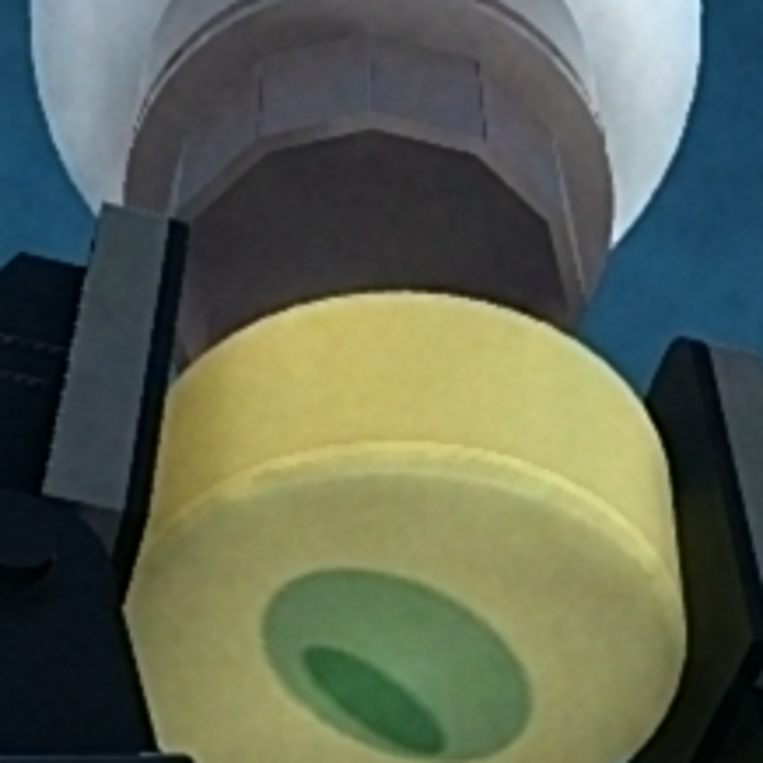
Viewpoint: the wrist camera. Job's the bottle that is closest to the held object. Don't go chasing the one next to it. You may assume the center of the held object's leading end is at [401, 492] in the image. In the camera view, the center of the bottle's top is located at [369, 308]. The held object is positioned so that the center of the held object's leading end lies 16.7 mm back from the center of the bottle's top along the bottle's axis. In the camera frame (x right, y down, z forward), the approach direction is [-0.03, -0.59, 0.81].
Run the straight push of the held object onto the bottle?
No. Tilt the held object's tail end 8° toward the camera, pivoting on its leading end. Move the held object 2.2 mm left and 6.1 mm toward the camera. Then guide it straight on.
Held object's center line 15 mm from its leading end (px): [399, 638]
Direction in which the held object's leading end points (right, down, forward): [0.00, -0.69, 0.72]
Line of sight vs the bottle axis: 31°
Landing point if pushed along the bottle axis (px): [398, 372]
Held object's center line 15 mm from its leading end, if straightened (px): [405, 617]
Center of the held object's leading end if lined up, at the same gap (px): [370, 426]
